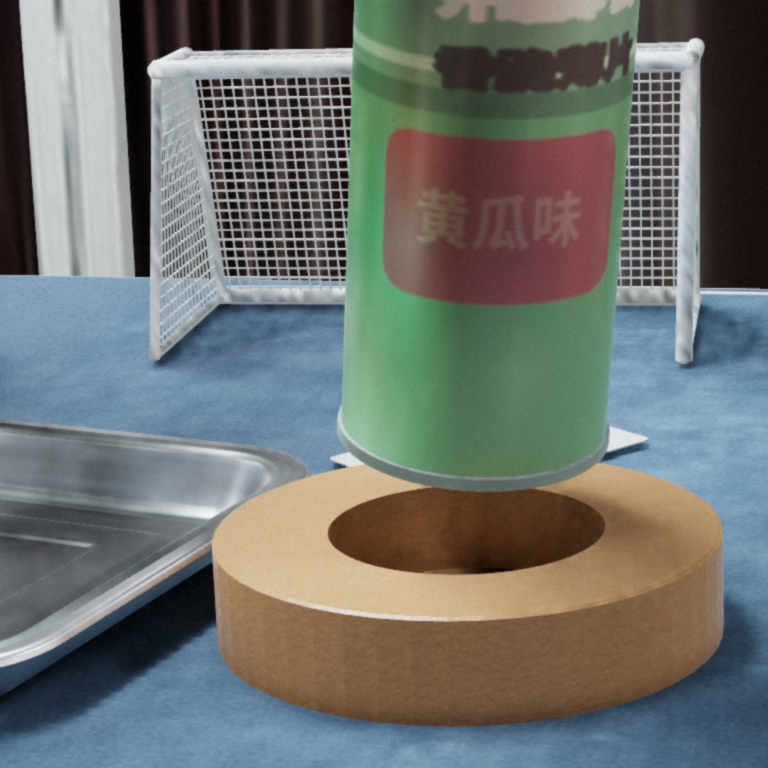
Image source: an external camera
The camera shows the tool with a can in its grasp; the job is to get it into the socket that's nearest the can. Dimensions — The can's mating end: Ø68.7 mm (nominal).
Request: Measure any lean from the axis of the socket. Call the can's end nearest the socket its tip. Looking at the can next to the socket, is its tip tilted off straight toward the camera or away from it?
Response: Its tip is tilted off away from the camera.
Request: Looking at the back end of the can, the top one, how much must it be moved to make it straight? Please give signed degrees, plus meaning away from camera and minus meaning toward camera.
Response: +8°
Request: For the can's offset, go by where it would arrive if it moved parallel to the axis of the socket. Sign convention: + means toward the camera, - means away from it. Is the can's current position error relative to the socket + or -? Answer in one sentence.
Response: The error is -.
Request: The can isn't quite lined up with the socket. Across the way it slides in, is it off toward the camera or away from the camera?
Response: away
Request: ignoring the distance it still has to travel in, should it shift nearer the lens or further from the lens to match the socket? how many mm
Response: nearer the lens, 7.5 mm
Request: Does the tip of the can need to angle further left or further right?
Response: Further right
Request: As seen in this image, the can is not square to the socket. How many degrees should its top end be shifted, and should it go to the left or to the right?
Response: 4 degrees, to the left
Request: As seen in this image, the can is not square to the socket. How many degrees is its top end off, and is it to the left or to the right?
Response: 4 degrees, to the right
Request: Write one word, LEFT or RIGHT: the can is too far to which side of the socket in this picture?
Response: RIGHT
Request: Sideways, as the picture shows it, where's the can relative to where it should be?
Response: Too far right
